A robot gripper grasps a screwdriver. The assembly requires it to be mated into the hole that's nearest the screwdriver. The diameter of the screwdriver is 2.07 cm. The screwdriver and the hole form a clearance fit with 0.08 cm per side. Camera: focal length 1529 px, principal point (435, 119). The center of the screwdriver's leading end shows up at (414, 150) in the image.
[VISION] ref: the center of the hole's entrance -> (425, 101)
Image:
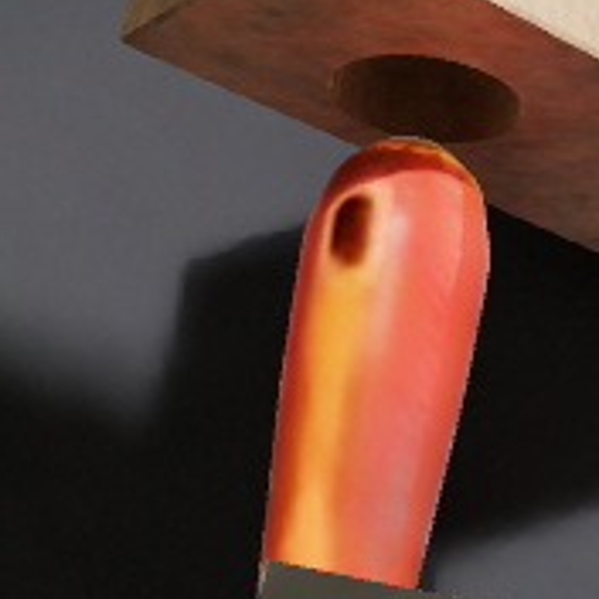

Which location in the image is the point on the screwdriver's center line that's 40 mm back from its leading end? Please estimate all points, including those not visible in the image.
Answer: (351, 501)
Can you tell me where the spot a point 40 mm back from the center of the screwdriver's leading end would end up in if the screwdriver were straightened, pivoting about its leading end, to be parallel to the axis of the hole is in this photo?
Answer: (361, 502)
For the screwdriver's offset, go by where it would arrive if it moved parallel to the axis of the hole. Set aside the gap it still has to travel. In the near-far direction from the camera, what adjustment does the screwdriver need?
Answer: Move it nearer the camera.
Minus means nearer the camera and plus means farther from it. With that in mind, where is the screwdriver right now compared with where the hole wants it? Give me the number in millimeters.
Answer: +4.2 mm
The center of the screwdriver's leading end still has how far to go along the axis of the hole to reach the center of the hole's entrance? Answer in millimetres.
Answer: 4.4 mm
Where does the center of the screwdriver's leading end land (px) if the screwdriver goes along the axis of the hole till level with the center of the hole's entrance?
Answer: (419, 116)
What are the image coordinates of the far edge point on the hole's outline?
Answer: (419, 140)
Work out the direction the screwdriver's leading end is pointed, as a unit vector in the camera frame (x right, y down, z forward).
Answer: [0.16, -0.90, 0.41]
